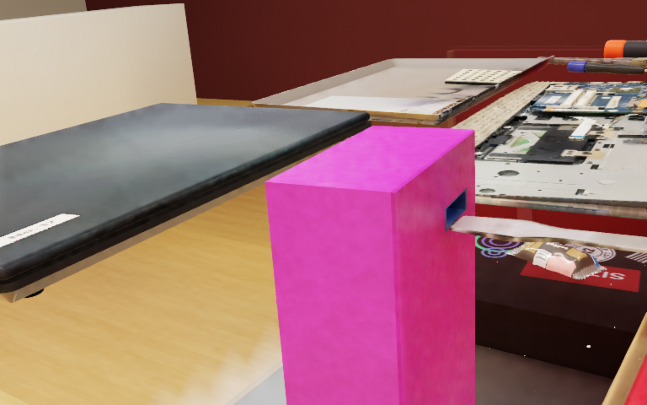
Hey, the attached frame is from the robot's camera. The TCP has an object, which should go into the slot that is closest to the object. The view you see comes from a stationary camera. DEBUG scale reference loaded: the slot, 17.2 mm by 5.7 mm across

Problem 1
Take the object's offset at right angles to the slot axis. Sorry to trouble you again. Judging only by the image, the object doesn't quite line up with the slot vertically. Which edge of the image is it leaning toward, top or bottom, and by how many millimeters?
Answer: Bottom, 4 mm
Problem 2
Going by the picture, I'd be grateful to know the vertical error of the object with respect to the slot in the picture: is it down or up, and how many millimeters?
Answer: Down, 4 mm
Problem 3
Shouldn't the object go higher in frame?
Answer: Yes
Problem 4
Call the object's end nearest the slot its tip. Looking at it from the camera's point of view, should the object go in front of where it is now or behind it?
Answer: behind
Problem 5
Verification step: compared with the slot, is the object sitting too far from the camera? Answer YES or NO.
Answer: NO
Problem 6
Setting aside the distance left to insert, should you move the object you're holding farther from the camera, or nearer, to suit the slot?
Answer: Farther
